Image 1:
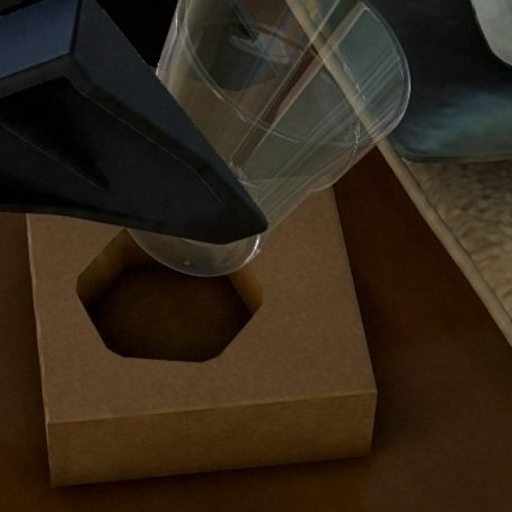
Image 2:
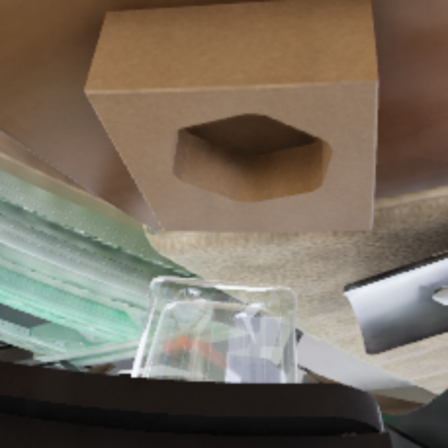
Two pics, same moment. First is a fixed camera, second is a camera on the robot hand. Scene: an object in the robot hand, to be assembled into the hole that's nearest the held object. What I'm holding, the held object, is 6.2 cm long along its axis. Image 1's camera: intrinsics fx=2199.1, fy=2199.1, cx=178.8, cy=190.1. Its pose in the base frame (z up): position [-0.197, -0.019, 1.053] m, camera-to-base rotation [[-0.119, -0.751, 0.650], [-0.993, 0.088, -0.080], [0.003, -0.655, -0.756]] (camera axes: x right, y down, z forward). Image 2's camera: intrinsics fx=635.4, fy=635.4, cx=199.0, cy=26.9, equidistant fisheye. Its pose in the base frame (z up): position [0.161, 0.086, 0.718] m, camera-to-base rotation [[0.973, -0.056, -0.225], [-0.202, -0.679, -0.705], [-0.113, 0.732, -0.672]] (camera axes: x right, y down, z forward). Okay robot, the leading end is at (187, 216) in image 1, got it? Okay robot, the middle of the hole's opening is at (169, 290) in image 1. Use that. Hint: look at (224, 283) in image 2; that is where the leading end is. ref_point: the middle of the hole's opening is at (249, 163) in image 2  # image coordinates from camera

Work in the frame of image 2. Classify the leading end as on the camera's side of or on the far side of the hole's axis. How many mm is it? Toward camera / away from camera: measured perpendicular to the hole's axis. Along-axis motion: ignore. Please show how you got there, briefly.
Image 2: leading end at (224, 283), hole at (249, 163)
Image 1: leading end at (187, 216), hole at (169, 290)
Let g be the gap along the axis, d the offset away from image 2's camera, and s the offset to the right in image 2
s ≈ -3.5 mm
In image 2 it looks 30.5 mm out along the axis: 0.86 g + 0.51 d + 0.01 s = 30.5
In image 1 it looks 4.2 mm across the axis (right is positive): 1.0 d + 0.08 s = 4.2
Solving: g = 32.8 mm, d = 4.5 mm
=> far side, 4.5 mm

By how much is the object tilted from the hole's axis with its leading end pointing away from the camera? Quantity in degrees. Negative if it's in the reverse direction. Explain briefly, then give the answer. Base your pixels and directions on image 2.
If it were straight, the object would be seen about 70° from end-on
It's seen about 92° from end-on
Its back end leans 92 - 70 = 22° away from the camera, so its leading end points towards the camera
=> -22
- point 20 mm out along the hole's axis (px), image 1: (169, 238)
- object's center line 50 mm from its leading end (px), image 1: (273, 81)
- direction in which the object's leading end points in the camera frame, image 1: [-0.37, 0.59, 0.72]
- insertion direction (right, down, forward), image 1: [0.00, 0.65, 0.76]
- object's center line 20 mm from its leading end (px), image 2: (216, 361)
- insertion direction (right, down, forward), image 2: [0.11, -0.73, 0.67]
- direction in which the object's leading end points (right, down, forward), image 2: [0.10, -0.93, 0.35]
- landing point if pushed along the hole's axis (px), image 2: (235, 170)
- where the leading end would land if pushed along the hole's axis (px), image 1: (186, 303)

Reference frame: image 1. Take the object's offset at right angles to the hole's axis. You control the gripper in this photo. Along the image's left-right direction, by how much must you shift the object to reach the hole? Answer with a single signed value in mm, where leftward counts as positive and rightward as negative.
+4.2 mm

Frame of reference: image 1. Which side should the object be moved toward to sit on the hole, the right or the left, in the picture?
left
